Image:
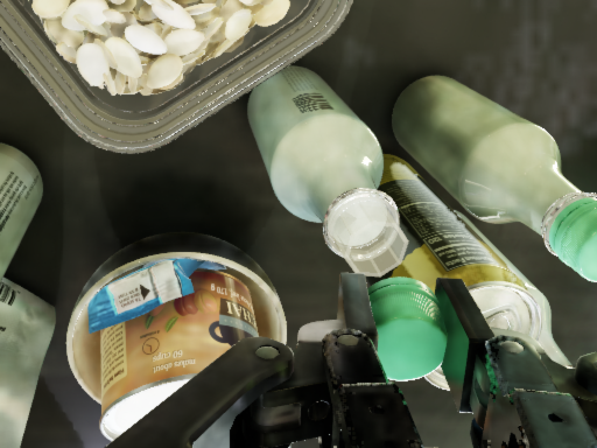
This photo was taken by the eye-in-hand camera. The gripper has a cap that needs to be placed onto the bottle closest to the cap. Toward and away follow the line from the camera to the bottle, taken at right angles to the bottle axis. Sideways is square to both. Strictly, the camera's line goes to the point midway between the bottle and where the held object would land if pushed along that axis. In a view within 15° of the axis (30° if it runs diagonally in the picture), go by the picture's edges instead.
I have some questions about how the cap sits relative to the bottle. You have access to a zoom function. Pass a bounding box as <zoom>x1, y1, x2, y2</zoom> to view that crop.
<zoom>300, 160, 480, 340</zoom>
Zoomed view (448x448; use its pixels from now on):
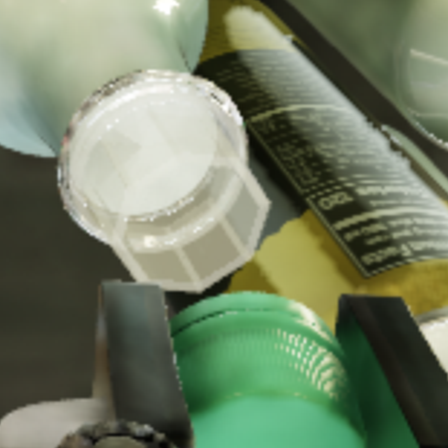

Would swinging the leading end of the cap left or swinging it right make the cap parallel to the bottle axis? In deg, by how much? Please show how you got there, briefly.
Leading end at [240, 373]
10 mm back along its center line: [251, 427]
If it were straight, that would be at [269, 423]
The difference has a component of 17.2 px left
At about 8.48 px/mm, that's 17.2 / 8.48 = 2.0 mm
Its back end leans asin(2.0 / 10) = 12° that way, so its leading end points right
Final answer: 12° left

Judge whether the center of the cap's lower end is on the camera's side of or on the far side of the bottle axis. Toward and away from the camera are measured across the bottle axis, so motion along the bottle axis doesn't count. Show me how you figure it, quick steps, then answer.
Leading end at [240, 373], bottle at [190, 224]
Gap along the axis ≈ 11.8 mm
Pushed straight on, it lands at [210, 320]
Its miss has a component of 93.0 px away from the camera
Scale that way ≈ 6.24 px/mm
Offset = 93.0 / 6.24 = 14.9 mm
Final answer: Far side

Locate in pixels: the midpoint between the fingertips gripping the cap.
[241, 360]

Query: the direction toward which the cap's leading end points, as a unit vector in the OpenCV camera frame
[0.02, -0.50, 0.86]
